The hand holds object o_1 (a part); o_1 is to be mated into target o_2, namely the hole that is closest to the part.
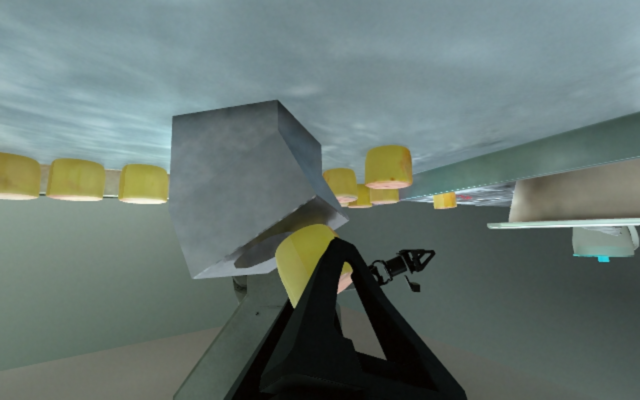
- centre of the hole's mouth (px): [267, 250]
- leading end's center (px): [302, 240]
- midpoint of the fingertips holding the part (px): [327, 259]
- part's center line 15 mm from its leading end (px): [313, 263]
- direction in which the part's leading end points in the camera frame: [-0.45, -0.76, 0.48]
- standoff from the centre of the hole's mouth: 0.0042 m
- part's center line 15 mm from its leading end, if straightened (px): [314, 263]
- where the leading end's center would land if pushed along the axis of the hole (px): [298, 233]

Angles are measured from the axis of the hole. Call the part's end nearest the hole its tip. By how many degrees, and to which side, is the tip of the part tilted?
2° to the right

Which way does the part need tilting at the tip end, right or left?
Left

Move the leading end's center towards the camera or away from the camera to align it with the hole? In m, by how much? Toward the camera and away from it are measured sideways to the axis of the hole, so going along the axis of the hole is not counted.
away, 0.0007 m

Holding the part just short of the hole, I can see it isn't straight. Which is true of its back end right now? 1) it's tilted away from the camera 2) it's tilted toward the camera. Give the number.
2

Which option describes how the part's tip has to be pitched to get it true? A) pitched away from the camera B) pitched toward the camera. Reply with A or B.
B
